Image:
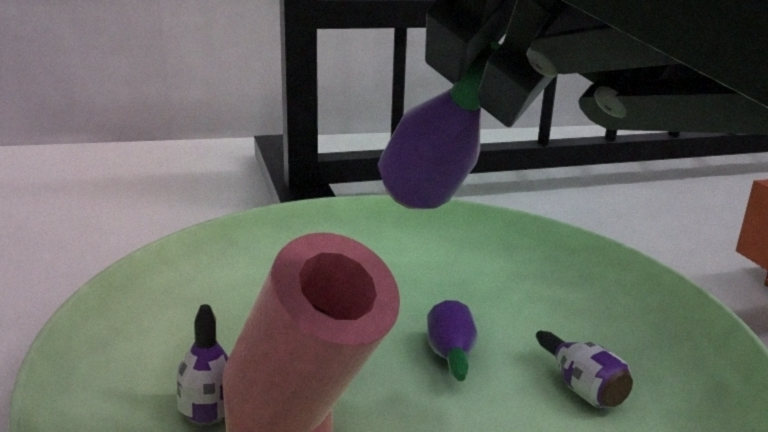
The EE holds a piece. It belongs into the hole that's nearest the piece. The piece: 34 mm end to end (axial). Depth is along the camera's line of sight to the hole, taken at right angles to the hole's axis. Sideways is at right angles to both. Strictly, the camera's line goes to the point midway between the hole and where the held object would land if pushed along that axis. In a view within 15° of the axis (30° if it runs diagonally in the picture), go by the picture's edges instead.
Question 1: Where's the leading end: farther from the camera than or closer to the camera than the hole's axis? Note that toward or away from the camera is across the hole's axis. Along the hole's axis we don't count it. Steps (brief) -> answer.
Leading end at x=408, y=188, hole at x=338, y=285
Gap along the axis ≈ 28.0 mm
Pushed straight in, it lands at x=356, y=273
Its miss has a component of 19.4 px farther from the camera
Scale that way ≈ 3.53 px/mm
Offset = 19.4 / 3.53 = 5.5 mm
Answer: Farther
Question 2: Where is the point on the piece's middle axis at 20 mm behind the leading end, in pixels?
x=456, y=112
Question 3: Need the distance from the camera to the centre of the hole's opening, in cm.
14.8 cm
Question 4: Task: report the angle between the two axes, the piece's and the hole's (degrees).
1
